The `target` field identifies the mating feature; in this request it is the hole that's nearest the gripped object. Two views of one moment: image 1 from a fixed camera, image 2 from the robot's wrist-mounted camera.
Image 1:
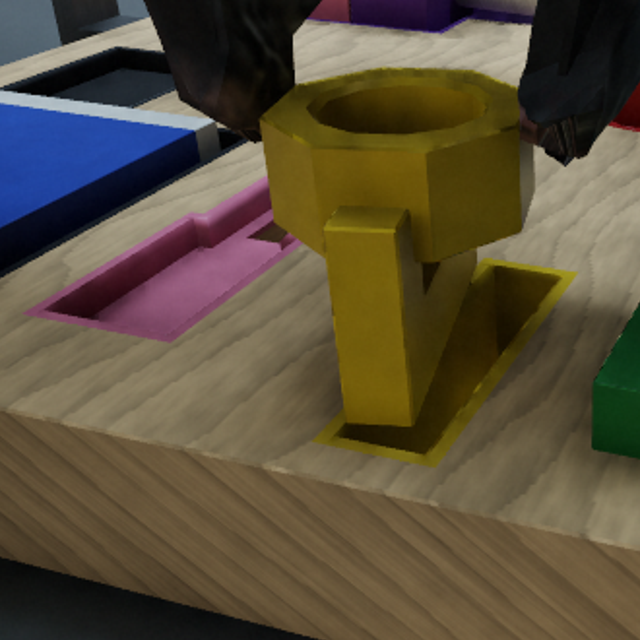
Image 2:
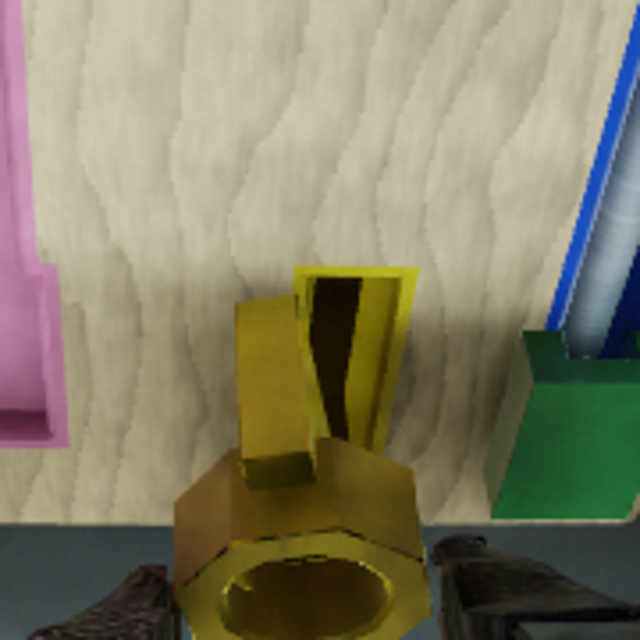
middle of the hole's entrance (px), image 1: (464, 345)
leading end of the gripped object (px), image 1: (420, 334)
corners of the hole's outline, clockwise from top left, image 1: (492, 265), (560, 276), (426, 452), (338, 433)
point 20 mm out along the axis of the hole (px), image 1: (455, 185)
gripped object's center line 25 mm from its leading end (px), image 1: (403, 130)
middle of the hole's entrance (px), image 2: (337, 396)
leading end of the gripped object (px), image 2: (292, 402)
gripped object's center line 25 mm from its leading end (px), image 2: (304, 582)
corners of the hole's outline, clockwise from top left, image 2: (311, 278), (399, 279), (358, 495), (284, 495)
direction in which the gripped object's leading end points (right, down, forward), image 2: [-0.05, -0.78, 0.63]
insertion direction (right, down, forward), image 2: [-0.06, -0.78, 0.63]
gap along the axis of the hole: 1 mm
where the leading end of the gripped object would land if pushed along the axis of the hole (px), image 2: (292, 398)
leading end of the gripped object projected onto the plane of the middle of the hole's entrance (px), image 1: (420, 339)
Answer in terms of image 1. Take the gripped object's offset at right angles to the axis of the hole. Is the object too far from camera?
Yes
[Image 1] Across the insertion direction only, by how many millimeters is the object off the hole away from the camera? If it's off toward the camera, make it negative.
+2 mm
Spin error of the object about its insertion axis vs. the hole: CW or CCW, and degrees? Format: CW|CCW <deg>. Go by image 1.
CCW 14
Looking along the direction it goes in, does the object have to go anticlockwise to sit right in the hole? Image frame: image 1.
No
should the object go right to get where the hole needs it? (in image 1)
yes
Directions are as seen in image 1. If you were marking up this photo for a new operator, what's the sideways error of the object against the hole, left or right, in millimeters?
Left, 5 mm
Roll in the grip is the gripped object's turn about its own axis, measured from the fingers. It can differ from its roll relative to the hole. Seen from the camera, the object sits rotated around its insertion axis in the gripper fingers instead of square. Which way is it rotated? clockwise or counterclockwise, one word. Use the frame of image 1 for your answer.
counterclockwise
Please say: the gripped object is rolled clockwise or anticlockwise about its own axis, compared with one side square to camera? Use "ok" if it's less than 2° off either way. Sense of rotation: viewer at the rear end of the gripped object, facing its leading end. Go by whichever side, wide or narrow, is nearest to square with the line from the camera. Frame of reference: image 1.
clockwise
